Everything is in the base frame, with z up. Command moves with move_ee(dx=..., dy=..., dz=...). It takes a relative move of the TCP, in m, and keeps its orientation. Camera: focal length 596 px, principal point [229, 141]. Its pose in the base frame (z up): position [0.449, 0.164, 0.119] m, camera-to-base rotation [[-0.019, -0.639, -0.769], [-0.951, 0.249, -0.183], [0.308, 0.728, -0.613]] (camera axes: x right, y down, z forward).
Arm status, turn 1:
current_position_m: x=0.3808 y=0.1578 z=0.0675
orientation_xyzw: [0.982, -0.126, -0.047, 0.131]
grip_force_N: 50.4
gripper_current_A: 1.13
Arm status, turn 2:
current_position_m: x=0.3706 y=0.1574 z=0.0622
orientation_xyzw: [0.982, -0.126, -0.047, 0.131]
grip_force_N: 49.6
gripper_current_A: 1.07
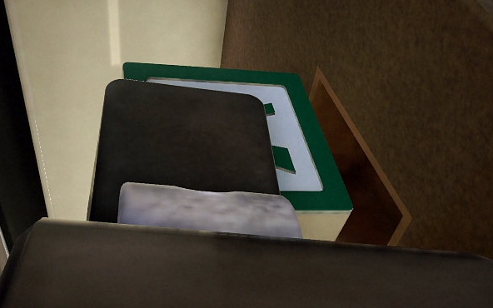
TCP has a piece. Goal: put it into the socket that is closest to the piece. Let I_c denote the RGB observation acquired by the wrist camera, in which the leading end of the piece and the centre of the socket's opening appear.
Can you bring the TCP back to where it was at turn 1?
move_ee(dx=0.0102, dy=0.0004, dz=0.0053)
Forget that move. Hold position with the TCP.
move_ee(dx=0.0000, dy=0.0000, dz=0.0000)
